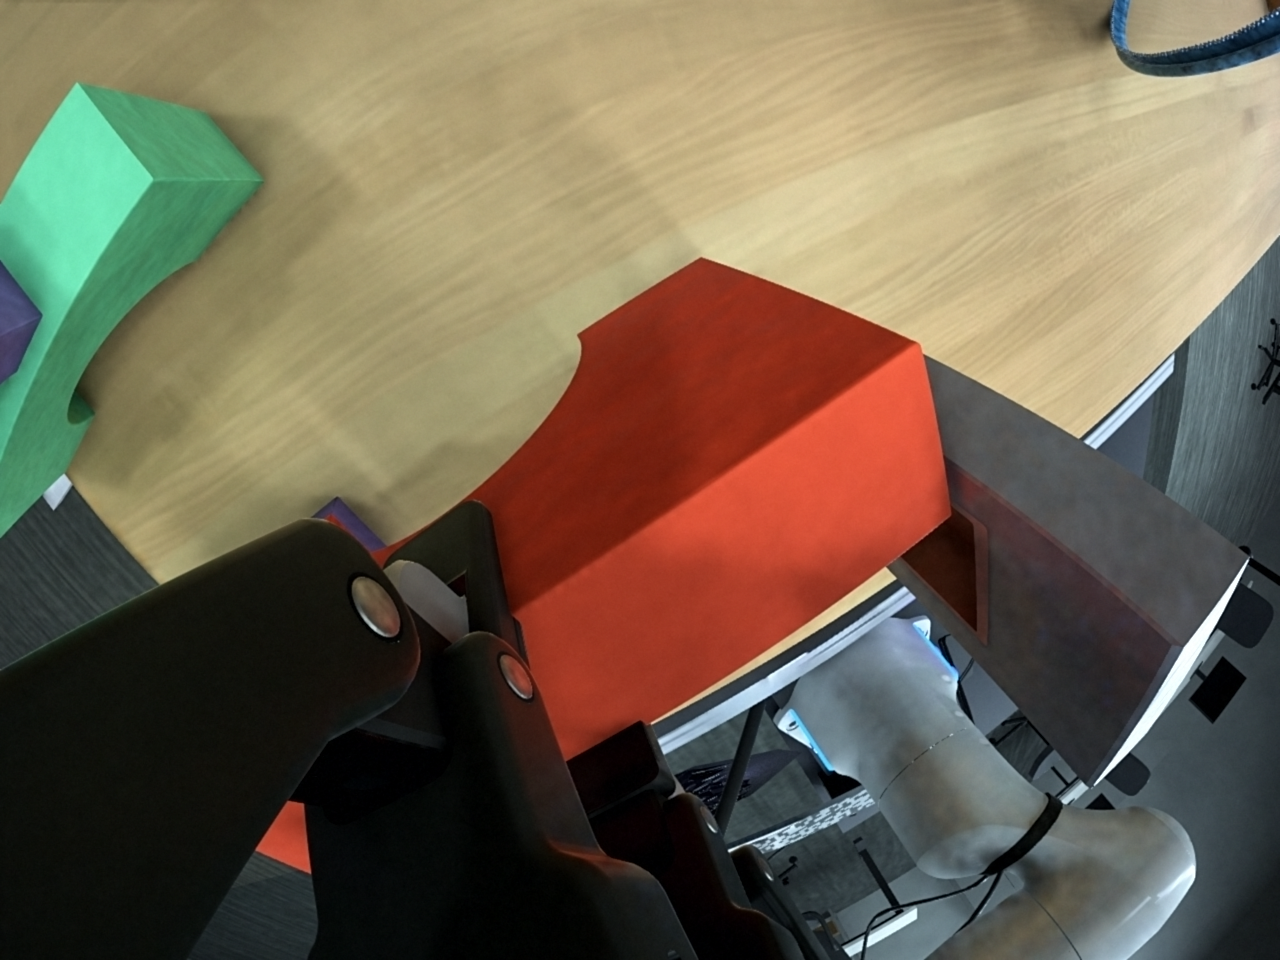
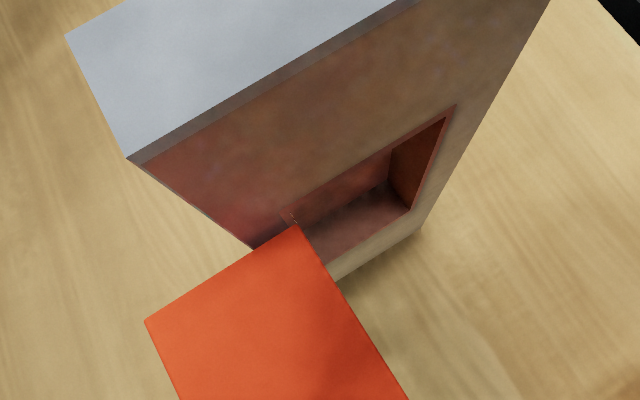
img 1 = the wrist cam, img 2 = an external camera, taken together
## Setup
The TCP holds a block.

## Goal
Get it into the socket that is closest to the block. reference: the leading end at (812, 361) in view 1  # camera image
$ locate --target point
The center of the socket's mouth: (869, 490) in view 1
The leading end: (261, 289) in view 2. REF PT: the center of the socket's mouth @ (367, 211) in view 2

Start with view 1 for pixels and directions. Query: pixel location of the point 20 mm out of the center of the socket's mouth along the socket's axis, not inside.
(801, 537)
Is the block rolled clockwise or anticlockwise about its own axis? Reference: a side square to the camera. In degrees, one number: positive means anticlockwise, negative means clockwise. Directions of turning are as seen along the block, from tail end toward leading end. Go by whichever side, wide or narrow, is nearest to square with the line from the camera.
-34
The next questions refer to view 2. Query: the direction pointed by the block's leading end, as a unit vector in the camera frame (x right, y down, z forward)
[-0.53, -0.80, 0.30]
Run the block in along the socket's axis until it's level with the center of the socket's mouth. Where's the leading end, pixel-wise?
(257, 282)
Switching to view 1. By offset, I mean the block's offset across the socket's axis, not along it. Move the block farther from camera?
Yes
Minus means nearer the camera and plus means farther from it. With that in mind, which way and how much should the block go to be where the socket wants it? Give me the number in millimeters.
+21.7 mm
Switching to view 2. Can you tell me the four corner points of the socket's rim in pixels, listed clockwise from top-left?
(289, 211), (446, 115), (409, 210), (322, 265)
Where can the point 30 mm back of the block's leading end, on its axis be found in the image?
(317, 387)
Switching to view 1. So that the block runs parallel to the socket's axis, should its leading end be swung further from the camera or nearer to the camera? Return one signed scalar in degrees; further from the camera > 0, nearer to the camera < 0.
0
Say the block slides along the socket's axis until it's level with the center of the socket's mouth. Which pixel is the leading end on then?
(820, 356)
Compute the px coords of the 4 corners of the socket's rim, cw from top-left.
(769, 372), (973, 523), (976, 632), (809, 471)
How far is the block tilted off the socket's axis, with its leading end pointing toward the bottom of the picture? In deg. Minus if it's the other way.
-1
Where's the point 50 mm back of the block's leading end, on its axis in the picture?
(602, 500)
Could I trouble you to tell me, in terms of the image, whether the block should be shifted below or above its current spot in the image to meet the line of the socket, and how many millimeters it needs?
Below, 30.0 mm
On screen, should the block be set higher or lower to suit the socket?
lower
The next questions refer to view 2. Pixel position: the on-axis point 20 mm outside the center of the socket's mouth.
(408, 271)
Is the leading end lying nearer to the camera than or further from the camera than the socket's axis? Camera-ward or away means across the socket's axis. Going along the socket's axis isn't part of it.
further
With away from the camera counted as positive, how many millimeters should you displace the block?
-3.6 mm
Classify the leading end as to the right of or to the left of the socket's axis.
left
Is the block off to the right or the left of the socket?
It's off to the left.
